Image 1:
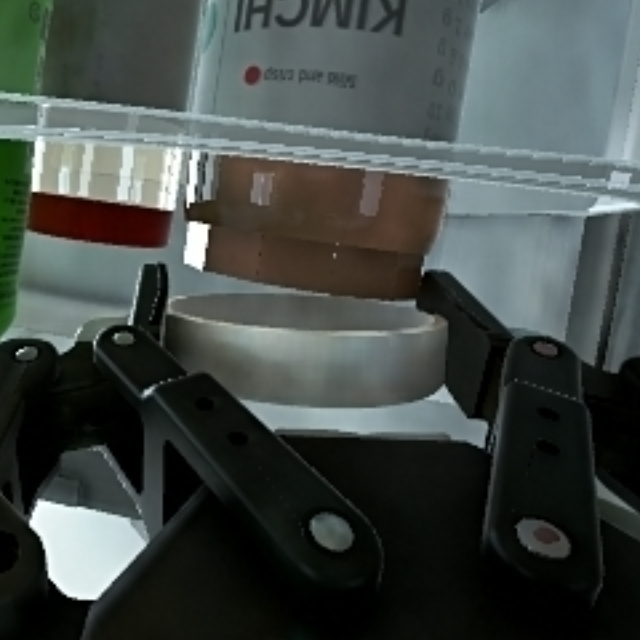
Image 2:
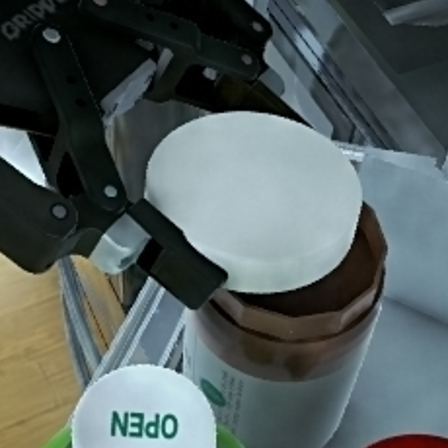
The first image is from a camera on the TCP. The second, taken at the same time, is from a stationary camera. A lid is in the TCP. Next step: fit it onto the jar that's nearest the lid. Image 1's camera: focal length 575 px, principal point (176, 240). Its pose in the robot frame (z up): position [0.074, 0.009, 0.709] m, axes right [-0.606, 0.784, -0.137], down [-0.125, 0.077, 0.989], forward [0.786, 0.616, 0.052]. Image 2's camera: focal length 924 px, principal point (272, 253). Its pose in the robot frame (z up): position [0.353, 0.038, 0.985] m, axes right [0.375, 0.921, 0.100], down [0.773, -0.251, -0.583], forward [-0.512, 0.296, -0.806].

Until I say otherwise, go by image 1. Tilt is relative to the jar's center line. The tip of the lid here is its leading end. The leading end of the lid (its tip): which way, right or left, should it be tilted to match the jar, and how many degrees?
Right, 7°

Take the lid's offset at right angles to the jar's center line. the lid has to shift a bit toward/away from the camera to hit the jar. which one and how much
away, 17 mm

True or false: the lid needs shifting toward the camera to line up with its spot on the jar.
False

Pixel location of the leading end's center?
(295, 308)

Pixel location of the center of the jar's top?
(296, 277)

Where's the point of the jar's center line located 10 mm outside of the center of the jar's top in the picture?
(291, 310)

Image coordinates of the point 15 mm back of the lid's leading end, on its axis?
(293, 363)

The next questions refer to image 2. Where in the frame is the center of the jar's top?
(294, 240)

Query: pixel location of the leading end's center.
(250, 212)

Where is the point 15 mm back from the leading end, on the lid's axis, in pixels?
(255, 181)

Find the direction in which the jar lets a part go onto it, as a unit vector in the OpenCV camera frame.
[-0.10, 0.58, 0.81]

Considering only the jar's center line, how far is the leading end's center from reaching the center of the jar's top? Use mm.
7 mm

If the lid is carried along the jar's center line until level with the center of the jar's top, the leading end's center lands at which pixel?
(249, 223)

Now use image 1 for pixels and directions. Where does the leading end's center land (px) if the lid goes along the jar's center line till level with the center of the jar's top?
(298, 283)

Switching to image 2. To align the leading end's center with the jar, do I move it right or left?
Right

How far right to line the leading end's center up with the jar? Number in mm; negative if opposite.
17
